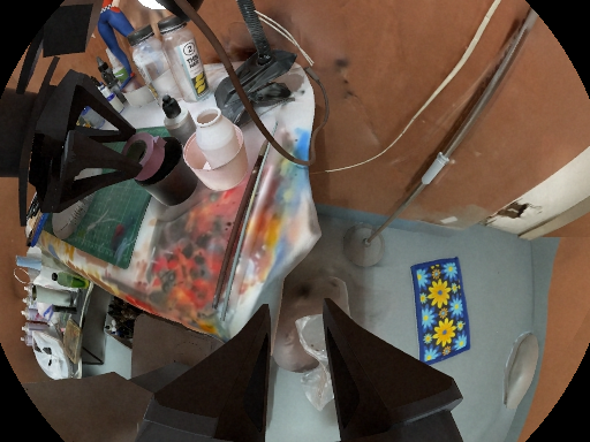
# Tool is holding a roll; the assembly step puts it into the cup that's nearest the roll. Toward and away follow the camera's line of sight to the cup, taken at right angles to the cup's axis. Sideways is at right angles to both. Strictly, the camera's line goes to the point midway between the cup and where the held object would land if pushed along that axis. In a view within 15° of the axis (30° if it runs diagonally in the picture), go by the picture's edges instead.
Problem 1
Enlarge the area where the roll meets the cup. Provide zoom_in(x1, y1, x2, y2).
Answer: zoom_in(80, 110, 200, 230)
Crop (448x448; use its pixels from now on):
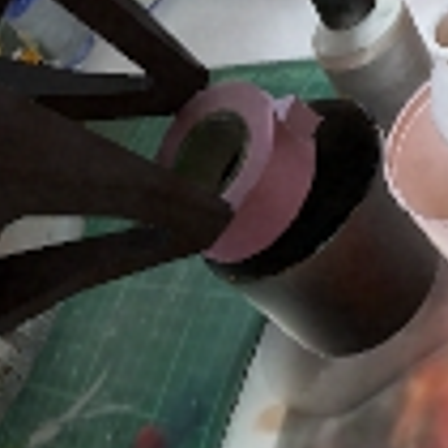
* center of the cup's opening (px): (283, 183)
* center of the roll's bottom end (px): (249, 183)
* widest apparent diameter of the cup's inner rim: 216 px
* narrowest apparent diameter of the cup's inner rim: 129 px
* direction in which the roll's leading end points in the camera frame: [0.00, 0.13, 0.99]
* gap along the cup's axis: 21.7 mm
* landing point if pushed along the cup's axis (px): (289, 228)

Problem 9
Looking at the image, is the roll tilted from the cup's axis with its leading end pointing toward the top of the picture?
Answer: yes

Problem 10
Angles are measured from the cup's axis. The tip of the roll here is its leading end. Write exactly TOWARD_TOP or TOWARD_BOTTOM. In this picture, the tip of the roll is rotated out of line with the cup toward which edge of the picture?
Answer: TOWARD_TOP

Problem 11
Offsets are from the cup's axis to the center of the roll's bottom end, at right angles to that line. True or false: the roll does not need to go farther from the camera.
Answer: False

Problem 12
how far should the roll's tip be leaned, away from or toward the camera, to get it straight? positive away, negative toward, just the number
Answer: -9°
